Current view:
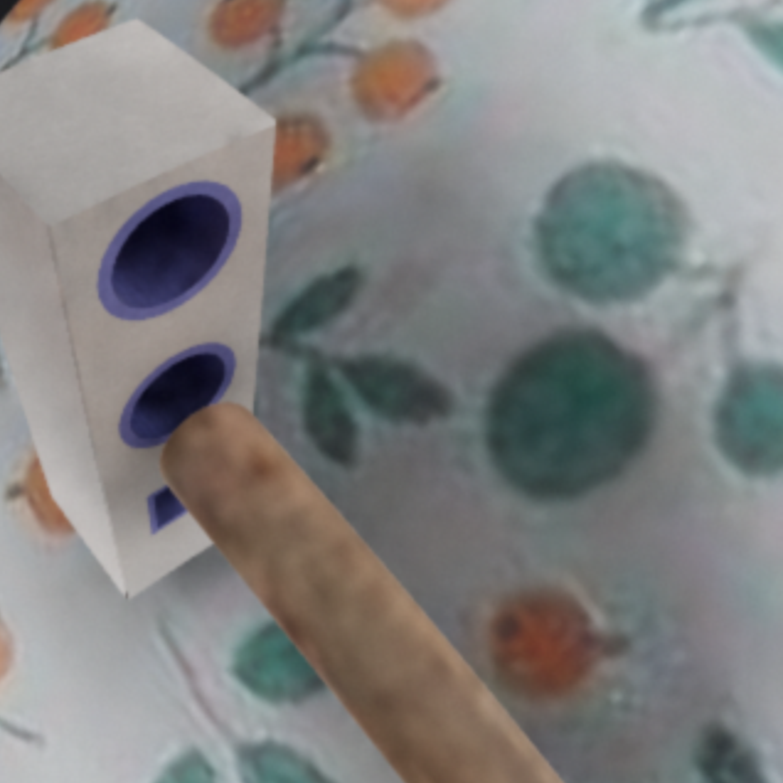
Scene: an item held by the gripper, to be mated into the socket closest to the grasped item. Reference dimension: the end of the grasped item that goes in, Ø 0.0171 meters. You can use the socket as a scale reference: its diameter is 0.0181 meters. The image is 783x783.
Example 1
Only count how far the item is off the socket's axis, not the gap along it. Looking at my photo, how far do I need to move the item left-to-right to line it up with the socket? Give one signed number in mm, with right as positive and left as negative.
+1.6 mm
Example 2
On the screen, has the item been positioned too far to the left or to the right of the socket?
It has been positioned too far to the left.
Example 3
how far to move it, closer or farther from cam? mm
closer, 1.7 mm
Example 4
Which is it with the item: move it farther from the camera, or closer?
Move it closer to the camera, 1.7 mm.
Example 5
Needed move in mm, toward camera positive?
1.7 mm
